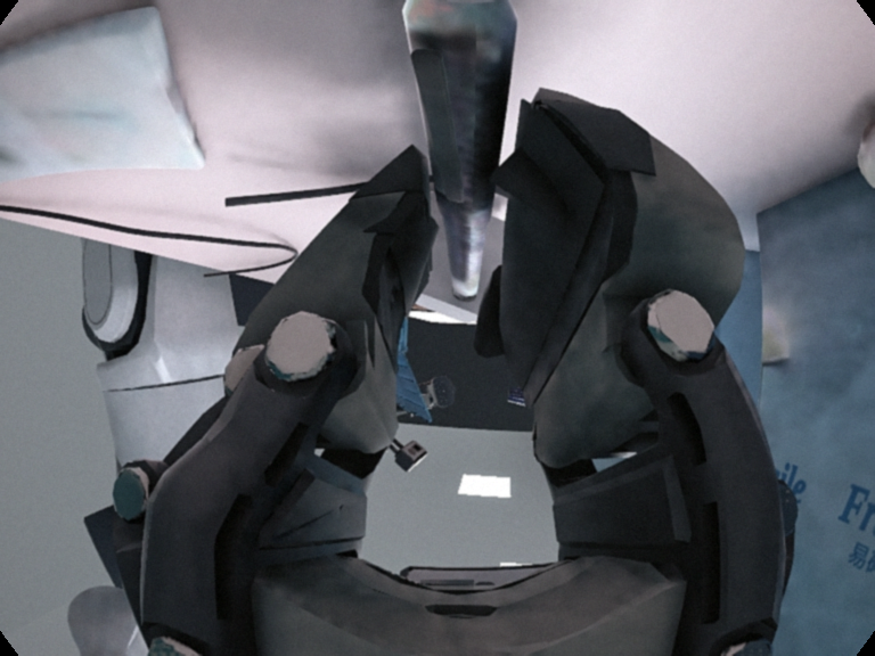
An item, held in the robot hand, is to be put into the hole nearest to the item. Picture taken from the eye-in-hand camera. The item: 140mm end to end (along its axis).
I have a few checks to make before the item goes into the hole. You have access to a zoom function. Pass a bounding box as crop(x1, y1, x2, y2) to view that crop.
crop(410, 230, 530, 350)
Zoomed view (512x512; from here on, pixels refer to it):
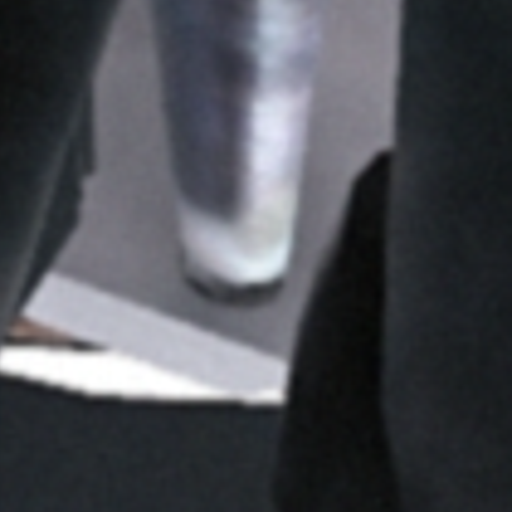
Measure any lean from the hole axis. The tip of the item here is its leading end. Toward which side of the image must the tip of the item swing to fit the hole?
Left
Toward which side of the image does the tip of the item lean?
Right
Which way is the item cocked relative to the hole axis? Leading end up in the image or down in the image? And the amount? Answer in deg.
6.3 deg down
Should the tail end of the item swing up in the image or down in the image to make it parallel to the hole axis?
down
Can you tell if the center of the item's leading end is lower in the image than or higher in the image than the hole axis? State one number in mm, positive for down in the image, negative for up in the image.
0
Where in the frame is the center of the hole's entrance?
x=230, y=271
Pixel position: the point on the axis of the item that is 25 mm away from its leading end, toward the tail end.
x=233, y=209
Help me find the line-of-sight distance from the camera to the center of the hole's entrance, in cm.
16.7 cm
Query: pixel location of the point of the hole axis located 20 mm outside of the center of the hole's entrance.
x=274, y=248
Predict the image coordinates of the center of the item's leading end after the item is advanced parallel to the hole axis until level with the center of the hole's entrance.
x=230, y=272
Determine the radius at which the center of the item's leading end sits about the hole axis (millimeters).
0
